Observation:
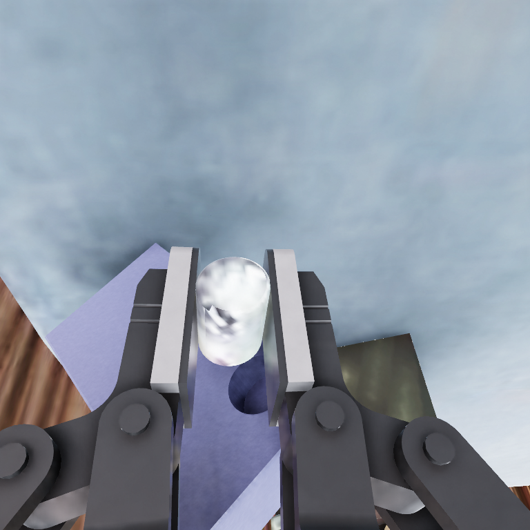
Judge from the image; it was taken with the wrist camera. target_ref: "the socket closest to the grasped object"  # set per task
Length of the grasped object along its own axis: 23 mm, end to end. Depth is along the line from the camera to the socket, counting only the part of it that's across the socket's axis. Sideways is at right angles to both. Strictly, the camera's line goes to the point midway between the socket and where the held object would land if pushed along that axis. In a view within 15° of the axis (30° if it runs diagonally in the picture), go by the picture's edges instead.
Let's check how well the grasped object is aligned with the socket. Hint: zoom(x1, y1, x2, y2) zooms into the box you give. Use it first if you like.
zoom(110, 220, 320, 430)
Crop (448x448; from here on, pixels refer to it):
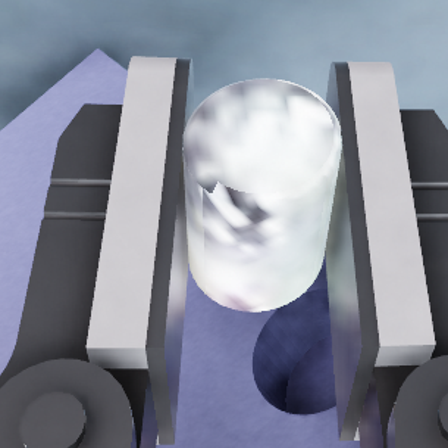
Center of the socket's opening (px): (314,348)
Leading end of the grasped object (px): (257,251)
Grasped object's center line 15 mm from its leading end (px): (261,180)
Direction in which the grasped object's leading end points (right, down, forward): [-0.10, 0.65, 0.75]
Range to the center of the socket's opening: 13.1 cm
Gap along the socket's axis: 22.1 mm
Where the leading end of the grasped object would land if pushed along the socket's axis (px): (313,329)
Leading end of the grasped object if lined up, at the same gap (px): (256,271)
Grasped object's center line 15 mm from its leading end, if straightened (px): (208,183)

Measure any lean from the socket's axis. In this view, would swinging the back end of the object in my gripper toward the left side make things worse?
No

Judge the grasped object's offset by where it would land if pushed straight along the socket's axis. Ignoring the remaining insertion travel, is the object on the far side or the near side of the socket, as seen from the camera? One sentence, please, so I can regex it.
It is on the far side.
